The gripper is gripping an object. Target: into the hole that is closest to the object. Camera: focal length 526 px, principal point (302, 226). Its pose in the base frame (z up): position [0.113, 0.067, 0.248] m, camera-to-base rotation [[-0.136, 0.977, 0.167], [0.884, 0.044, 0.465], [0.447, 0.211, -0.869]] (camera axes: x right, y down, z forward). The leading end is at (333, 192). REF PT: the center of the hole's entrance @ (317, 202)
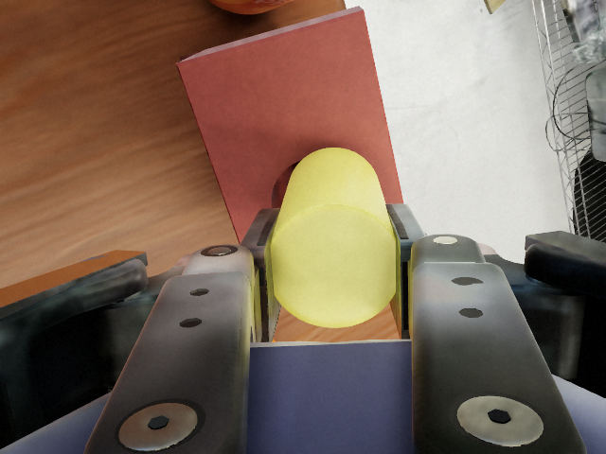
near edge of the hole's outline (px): (320, 157)
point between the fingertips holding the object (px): (334, 247)
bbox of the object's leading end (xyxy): [288, 147, 379, 235]
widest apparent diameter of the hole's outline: 93 px
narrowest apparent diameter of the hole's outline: 86 px
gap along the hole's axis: 3.9 mm
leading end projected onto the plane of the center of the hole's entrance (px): (333, 188)

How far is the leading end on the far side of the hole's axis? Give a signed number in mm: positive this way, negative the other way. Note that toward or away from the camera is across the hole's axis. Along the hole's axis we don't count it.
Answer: -5.3

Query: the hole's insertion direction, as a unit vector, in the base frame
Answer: [-0.26, 0.46, -0.85]

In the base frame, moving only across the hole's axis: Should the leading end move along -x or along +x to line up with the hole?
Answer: +x

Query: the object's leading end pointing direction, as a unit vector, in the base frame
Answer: [-0.18, 0.47, -0.86]

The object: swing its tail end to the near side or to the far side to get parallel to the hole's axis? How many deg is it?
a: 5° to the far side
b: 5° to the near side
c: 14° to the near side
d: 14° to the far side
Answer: a
